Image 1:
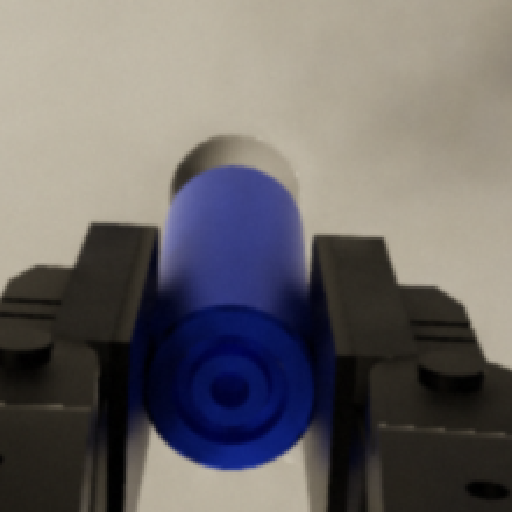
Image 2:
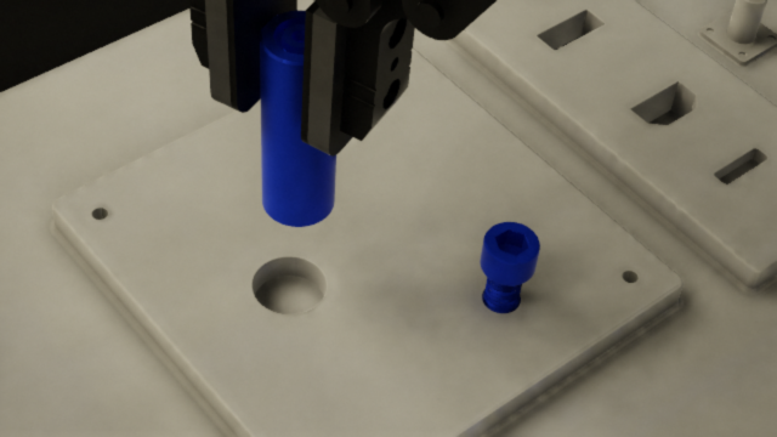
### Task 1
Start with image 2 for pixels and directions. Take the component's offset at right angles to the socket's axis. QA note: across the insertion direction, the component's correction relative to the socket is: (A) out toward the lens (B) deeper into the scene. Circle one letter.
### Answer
A
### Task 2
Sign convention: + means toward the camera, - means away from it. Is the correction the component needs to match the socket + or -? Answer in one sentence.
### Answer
The correction is +.
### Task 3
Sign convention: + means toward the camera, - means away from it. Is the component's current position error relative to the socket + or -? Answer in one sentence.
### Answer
The error is -.
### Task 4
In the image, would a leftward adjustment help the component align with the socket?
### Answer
Yes
